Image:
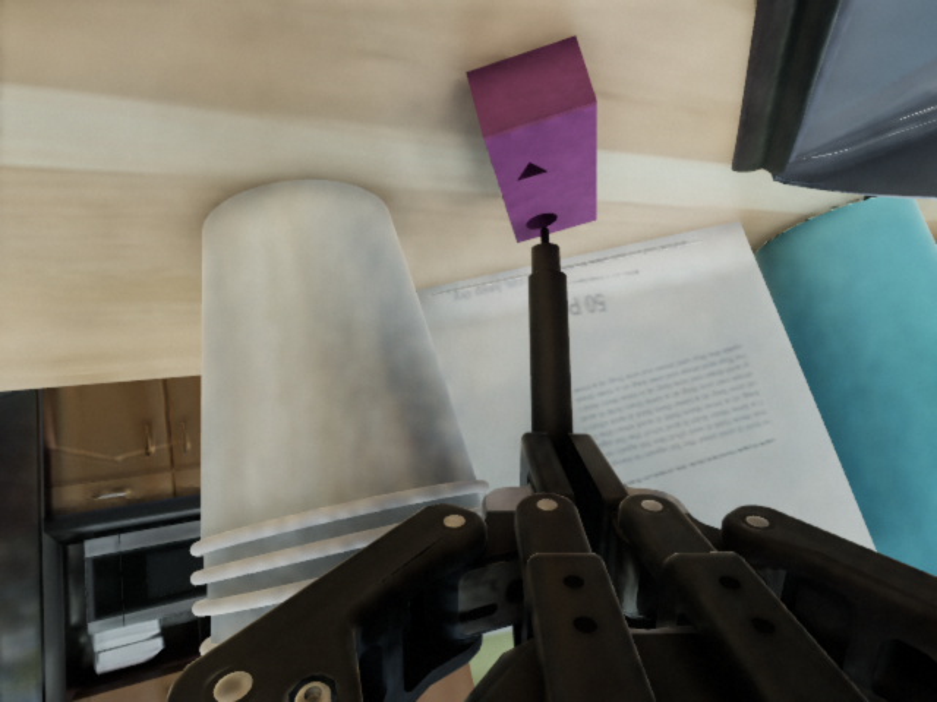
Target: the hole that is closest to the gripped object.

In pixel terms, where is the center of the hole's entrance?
(541, 221)
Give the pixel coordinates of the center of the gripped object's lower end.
(544, 227)
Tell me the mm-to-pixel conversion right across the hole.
3.5
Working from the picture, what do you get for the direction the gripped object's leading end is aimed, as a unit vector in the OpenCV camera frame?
[0.00, -0.97, 0.25]
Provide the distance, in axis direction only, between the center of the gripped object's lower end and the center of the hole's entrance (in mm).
1 mm
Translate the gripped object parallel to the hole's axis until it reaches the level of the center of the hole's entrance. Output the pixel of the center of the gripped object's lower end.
(543, 223)
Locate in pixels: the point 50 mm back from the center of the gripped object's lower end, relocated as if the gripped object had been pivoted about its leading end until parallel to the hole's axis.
(589, 389)
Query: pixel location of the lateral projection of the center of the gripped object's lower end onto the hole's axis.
(542, 224)
